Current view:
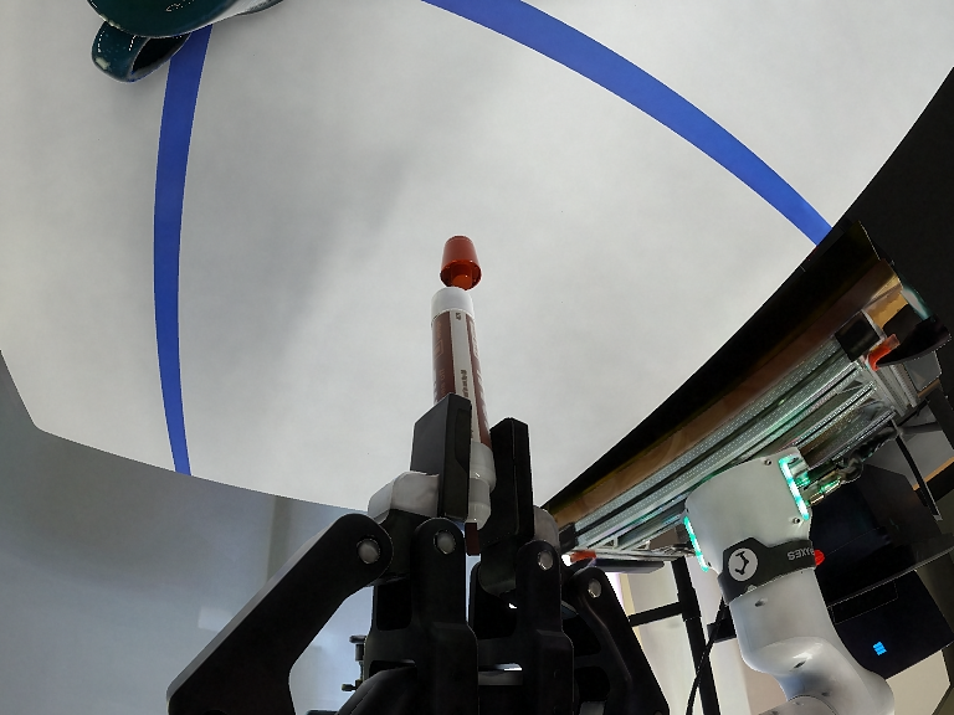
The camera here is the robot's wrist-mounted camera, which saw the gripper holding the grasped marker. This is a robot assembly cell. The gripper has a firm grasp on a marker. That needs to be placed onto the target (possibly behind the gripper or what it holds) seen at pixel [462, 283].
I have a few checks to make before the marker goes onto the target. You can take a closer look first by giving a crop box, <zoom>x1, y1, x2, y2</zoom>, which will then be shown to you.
<zoom>370, 230, 500, 360</zoom>
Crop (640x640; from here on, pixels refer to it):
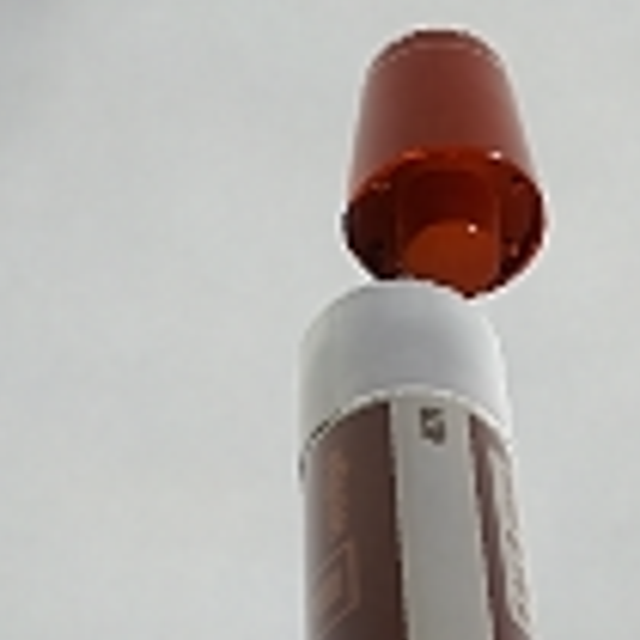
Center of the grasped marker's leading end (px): (398, 363)
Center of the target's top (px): (451, 263)
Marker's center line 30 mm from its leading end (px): (416, 585)
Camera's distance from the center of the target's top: 21.1 cm
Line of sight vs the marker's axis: 34.4°
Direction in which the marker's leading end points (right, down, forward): [-0.09, -0.65, 0.75]
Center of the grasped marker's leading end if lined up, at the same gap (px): (459, 355)
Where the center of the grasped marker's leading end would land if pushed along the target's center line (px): (393, 271)
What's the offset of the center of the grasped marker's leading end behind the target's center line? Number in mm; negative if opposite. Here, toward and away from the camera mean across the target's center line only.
0.4
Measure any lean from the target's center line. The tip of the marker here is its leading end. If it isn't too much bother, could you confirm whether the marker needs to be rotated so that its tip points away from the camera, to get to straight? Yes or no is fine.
No
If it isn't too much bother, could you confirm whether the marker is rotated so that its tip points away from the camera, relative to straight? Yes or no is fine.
Yes
